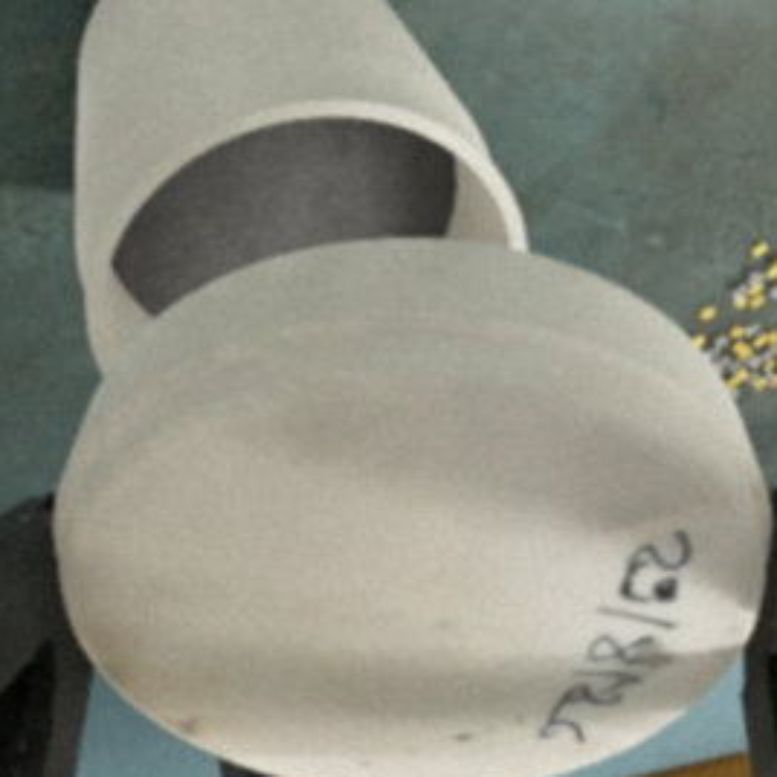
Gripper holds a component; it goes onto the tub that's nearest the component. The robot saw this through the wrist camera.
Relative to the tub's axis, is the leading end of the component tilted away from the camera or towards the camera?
Away
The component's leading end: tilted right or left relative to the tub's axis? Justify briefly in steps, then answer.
Leading end at [412, 508]
10 mm back along its center line: [412, 590]
If it were straight, that would be at [443, 587]
The difference has a component of 30.4 px left
At about 11.45 px/mm, that's 30.4 / 11.45 = 2.7 mm
Its tail end leans asin(2.7 / 10) = 16° that way, so its leading end points right
Answer: Right
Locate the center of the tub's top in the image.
[313, 305]
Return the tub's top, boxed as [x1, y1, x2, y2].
[85, 98, 525, 467]
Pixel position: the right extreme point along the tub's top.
[525, 230]
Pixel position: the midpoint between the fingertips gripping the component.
[412, 559]
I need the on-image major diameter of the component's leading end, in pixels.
658 px
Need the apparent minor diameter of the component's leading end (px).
450 px
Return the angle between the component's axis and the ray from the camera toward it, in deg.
48°
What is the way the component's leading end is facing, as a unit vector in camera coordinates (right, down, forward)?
[0.01, -0.46, 0.89]
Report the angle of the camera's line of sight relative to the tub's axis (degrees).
38°
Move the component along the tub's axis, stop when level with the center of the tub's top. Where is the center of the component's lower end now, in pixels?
[335, 301]
